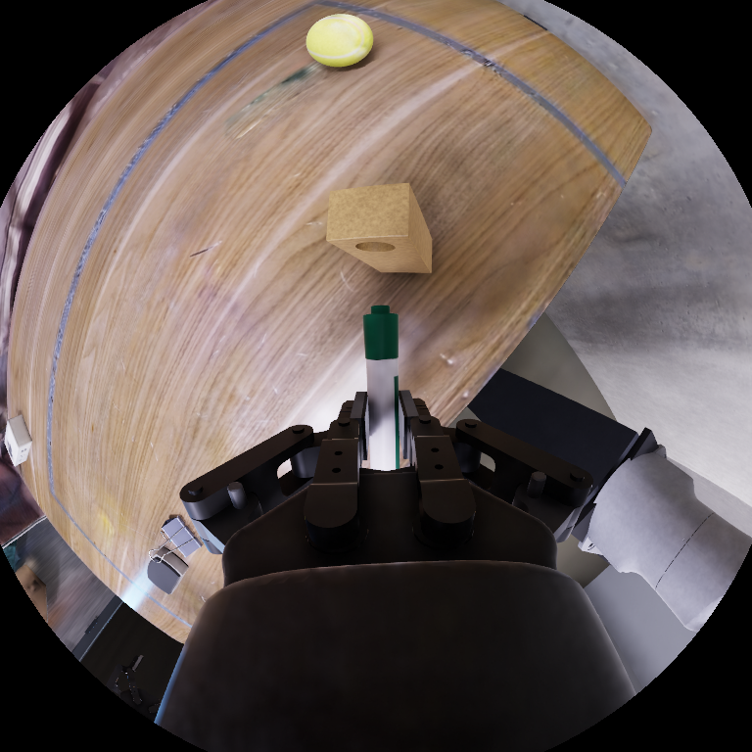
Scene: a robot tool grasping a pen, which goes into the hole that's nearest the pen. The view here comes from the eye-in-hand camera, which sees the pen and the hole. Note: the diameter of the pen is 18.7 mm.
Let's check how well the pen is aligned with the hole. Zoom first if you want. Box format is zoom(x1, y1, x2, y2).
zoom(260, 180, 500, 420)
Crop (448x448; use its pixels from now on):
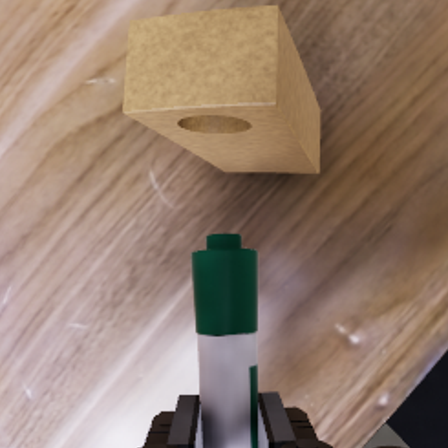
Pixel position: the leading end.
(223, 235)
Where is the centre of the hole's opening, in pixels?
(214, 125)
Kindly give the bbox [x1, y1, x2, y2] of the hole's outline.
[177, 115, 252, 133]
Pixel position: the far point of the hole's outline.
(214, 133)
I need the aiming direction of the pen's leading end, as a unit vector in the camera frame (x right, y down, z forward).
[-0.03, -0.99, -0.13]
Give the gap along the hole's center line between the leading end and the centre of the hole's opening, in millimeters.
31.4
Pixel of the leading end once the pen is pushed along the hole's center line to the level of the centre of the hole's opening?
(227, 125)
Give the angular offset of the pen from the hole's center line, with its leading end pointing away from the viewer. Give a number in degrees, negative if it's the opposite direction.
4
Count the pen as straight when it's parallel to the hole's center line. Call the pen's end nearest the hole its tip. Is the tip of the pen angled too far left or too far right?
Too far left
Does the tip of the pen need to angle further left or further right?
Further right
